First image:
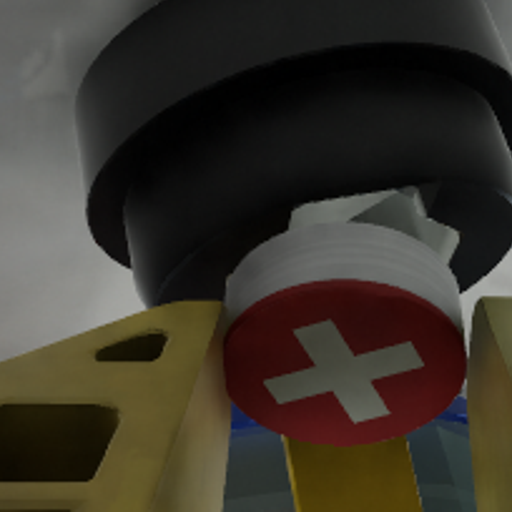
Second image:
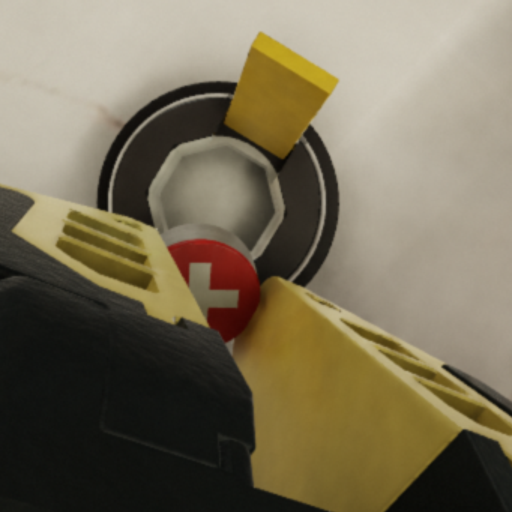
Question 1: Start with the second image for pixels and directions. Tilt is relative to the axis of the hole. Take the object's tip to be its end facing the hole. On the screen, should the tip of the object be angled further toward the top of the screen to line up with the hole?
No

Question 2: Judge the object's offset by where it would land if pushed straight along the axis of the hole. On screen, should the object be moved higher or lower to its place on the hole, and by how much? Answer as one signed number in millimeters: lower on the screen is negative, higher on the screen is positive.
+12.0 mm

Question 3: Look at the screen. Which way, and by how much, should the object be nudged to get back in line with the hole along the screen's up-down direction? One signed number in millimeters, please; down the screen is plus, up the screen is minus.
-12.0 mm

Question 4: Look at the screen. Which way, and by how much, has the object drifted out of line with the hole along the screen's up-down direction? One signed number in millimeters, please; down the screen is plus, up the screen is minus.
+12.0 mm

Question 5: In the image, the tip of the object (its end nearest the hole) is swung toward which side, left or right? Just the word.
left

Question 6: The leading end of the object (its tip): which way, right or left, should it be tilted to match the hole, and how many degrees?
Right, 5.3°

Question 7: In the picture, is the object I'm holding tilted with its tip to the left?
Yes

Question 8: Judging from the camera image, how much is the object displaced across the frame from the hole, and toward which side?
2.6 mm toward the left
